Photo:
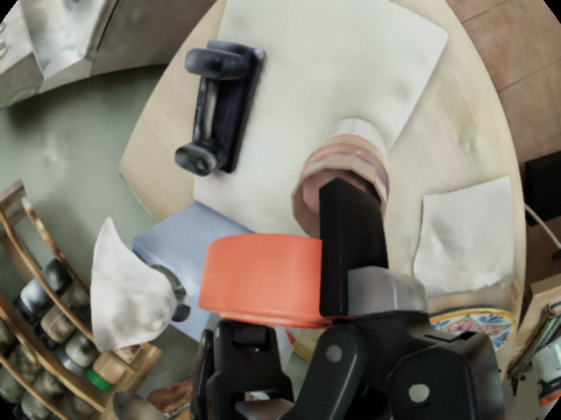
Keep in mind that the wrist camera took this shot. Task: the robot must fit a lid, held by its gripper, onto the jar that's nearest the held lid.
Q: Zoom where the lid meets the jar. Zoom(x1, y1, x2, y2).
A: zoom(130, 50, 470, 390)
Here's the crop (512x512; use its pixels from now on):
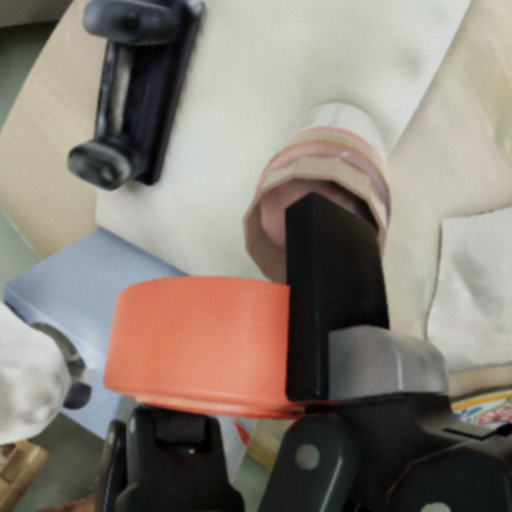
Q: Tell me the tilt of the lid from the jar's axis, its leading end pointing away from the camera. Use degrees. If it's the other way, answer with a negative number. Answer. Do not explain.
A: -23
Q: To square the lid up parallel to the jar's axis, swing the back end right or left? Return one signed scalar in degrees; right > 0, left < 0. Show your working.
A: Leading end at [233, 324]
20 mm back along its center line: [224, 409]
If it were straight, that would be at [199, 393]
The difference has a component of 28.6 px right
At about 4.77 px/mm, that's 28.6 / 4.77 = 6.0 mm
Its back end leans asin(6.0 / 20) = 17° that way, so its leading end points left
So: -17
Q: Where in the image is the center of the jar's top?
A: [312, 241]
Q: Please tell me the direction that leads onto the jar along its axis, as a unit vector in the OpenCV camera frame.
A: [0.35, -0.54, 0.77]
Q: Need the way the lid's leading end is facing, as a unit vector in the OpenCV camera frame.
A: [0.10, -0.86, 0.50]
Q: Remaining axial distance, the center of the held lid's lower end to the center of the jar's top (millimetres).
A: 43.7 mm
